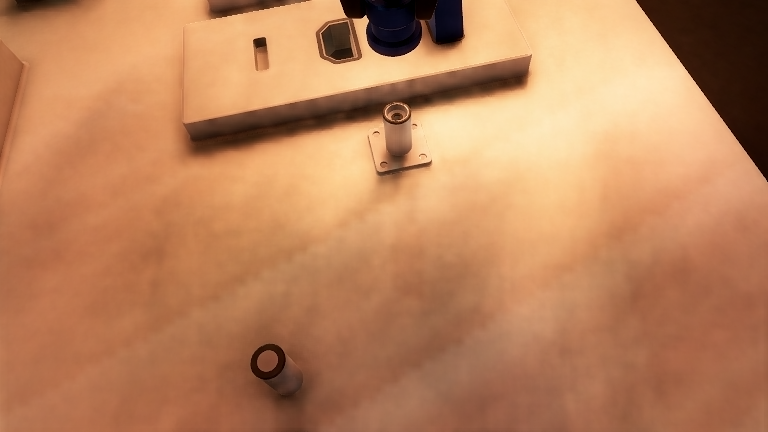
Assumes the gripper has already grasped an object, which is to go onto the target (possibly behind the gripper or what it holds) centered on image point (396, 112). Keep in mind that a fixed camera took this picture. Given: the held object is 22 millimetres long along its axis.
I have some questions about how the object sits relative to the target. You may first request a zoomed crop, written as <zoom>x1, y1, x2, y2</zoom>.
<zoom>300, 0, 480, 180</zoom>
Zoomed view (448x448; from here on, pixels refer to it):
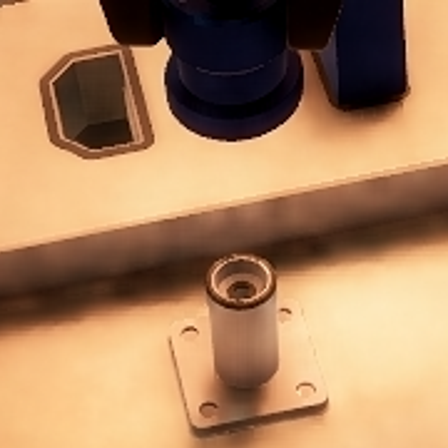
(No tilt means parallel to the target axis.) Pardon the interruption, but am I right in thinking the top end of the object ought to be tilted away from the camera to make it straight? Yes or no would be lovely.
Yes
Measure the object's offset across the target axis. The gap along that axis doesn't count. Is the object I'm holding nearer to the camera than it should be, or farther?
It's farther than it should be.
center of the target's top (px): (241, 279)
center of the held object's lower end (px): (234, 92)
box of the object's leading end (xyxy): [167, 42, 303, 144]
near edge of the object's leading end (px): (238, 144)
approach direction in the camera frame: [0.07, 0.50, 0.86]
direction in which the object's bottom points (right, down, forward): [0.07, 0.43, 0.90]
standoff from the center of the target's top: 20.0 mm
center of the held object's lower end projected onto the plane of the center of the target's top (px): (243, 229)
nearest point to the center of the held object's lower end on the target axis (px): (231, 145)
